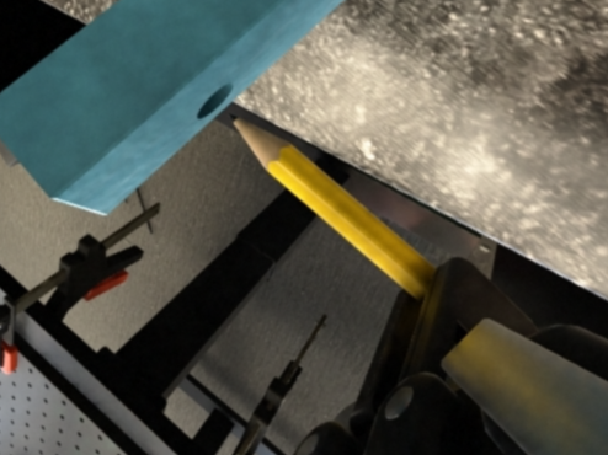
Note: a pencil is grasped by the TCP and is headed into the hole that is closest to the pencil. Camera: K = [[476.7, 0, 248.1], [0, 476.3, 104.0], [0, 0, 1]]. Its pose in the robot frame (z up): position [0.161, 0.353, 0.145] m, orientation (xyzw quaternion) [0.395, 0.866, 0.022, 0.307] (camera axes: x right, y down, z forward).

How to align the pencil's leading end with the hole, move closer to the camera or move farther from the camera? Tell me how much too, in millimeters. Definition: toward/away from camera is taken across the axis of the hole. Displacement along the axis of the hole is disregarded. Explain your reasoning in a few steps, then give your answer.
Leading end at [228, 113], hole at [215, 101]
Gap along the axis ≈ 4.7 mm
Pushed straight in, it lands at [213, 98]
Its miss has a component of 3.3 px closer to the camera
Scale that way ≈ 1.18 px/mm
Offset = 3.3 / 1.18 = 2.8 mm
Final answer: 2.8 mm farther

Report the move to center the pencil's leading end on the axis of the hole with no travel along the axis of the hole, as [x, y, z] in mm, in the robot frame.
[1.7, 0.0, -2.2]

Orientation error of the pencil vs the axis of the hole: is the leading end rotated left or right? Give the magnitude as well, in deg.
4° left

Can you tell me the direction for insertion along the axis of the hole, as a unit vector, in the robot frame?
[0.00, -1.00, 0.00]

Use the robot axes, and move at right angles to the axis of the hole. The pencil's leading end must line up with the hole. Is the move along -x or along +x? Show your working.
Move right ≈ -0.1 mm, along [-0.80, 0.00, -0.60]
Move farther from the camera ≈ 2.8 mm, along [0.60, 0.00, -0.80]
x: -0.1 × -0.8 + 2.8 × 0.6 = 1.8 mm
Final answer: +x

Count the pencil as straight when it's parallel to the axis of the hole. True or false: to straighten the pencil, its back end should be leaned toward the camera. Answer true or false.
true

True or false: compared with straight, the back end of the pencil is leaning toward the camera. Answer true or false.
false

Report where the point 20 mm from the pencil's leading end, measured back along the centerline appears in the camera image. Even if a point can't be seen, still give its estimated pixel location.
[298, 174]

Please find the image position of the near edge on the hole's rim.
[210, 96]

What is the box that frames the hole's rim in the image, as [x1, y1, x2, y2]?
[197, 83, 233, 118]

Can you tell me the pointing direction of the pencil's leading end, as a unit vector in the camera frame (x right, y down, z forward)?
[-0.76, -0.65, 0.08]

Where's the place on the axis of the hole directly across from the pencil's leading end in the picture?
[229, 115]
